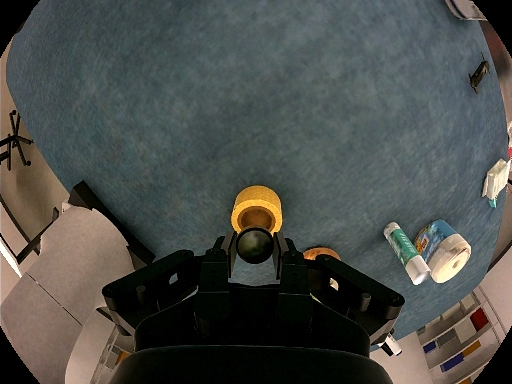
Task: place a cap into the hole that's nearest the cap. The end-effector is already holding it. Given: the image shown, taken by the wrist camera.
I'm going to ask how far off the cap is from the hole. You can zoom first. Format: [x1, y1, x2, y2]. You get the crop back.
[210, 180, 330, 300]
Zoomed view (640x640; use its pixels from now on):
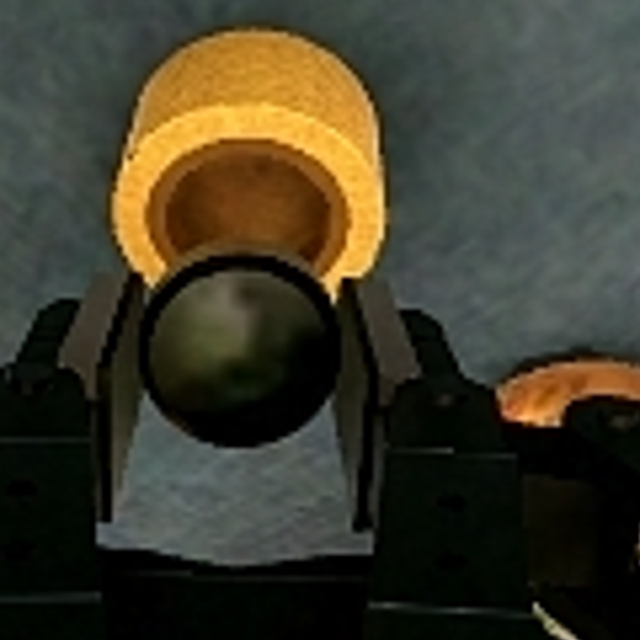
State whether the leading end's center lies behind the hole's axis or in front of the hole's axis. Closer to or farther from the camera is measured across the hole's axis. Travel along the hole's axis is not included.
in front
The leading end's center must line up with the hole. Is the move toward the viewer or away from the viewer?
away
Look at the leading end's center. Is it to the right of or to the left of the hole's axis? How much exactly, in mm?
0 mm
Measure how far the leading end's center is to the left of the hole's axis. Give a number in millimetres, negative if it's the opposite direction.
0
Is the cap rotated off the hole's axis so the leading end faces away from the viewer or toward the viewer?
away
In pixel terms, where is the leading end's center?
(239, 328)
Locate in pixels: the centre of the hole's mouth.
(247, 223)
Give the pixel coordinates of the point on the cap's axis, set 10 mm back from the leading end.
(238, 346)
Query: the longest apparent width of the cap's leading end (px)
191 px
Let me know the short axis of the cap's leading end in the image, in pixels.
182 px
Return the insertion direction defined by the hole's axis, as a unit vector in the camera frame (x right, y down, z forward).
[0.06, -0.46, 0.88]
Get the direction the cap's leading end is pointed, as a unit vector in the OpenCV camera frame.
[0.02, -0.01, 1.00]
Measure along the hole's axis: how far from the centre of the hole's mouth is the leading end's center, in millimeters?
40 mm
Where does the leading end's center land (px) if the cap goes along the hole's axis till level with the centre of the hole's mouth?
(252, 184)
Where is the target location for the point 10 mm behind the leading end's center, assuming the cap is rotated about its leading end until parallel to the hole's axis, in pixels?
(235, 373)
